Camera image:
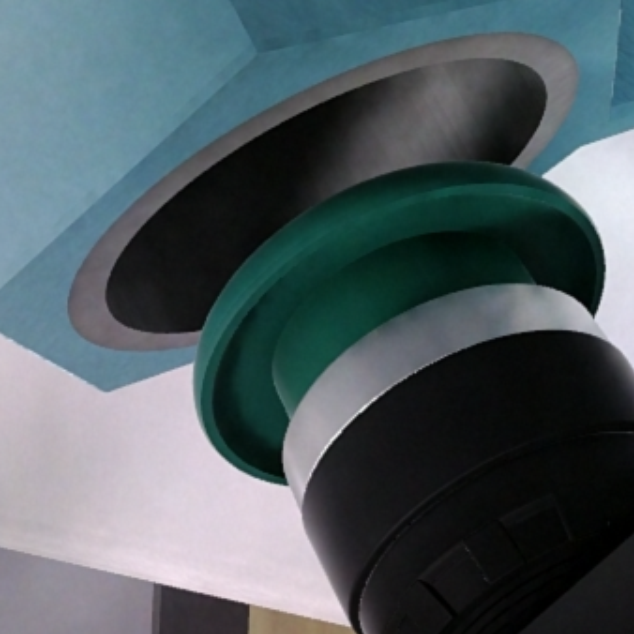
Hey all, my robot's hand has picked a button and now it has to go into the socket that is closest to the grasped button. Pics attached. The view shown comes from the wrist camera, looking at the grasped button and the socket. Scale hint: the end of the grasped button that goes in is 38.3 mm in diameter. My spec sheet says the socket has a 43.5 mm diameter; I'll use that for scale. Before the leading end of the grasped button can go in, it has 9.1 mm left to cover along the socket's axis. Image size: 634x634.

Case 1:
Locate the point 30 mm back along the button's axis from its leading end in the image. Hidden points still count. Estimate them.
[535, 583]

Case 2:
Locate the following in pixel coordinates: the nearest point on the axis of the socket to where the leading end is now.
[381, 293]

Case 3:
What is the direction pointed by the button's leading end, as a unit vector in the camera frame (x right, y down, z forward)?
[-0.39, -0.65, 0.65]

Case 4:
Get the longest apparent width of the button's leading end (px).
391 px

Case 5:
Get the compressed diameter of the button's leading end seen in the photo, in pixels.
236 px

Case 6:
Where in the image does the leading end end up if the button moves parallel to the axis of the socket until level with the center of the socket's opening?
[339, 215]

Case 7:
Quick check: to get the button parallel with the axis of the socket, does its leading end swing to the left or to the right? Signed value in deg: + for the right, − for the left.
0

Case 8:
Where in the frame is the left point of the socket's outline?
[119, 322]

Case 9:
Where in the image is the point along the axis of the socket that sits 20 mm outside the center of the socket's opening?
[439, 402]

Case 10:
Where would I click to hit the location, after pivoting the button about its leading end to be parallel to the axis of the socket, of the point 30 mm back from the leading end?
[550, 611]

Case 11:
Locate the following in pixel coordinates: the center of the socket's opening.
[335, 207]

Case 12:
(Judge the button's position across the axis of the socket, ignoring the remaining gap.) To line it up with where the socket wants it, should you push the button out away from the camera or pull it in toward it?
Pull in

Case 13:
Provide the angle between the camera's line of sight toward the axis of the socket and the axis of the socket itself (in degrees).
70 degrees

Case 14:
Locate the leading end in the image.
[385, 300]

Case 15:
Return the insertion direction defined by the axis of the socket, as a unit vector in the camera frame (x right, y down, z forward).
[-0.46, -0.82, 0.33]

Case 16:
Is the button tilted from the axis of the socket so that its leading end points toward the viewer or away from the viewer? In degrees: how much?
Away, 21 degrees

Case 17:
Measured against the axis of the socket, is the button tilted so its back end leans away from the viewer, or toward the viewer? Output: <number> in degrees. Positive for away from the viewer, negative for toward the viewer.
-21
